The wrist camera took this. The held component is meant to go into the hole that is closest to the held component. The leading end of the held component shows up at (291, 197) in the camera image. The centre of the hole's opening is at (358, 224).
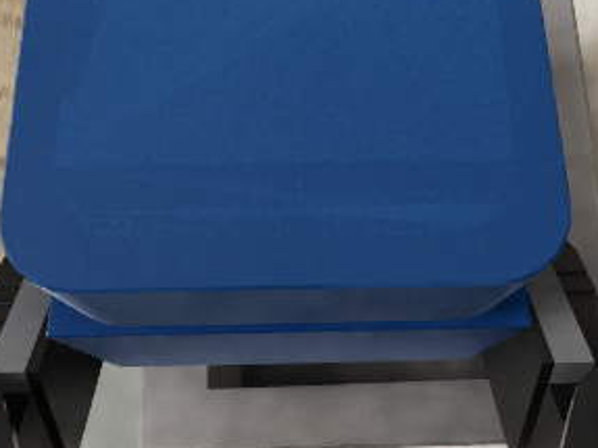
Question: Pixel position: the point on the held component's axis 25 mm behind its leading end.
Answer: (288, 146)
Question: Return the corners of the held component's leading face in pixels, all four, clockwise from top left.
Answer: (136, 57), (440, 52), (469, 359), (117, 367)
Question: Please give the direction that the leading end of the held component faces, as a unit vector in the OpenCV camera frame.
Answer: [0.00, 0.32, 0.95]
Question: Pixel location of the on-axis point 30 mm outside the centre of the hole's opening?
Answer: (351, 183)
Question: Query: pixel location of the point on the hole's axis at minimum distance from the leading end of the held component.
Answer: (355, 209)
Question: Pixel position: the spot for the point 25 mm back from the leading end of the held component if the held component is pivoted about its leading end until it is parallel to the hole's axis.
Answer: (271, 155)
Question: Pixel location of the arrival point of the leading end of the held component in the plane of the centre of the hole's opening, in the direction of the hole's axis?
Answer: (298, 213)
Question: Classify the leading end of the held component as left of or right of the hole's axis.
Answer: left
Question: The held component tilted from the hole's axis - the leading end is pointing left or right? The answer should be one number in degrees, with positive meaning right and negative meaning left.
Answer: -6
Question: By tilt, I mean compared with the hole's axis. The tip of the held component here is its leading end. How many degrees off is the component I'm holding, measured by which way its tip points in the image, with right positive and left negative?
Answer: -6°
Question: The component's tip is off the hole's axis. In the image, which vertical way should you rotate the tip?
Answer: Up
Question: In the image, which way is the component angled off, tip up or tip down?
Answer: Tip down
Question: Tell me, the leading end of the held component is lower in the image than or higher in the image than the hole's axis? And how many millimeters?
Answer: 2.8 mm higher
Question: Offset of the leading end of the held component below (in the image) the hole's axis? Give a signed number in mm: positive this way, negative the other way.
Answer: -2.8
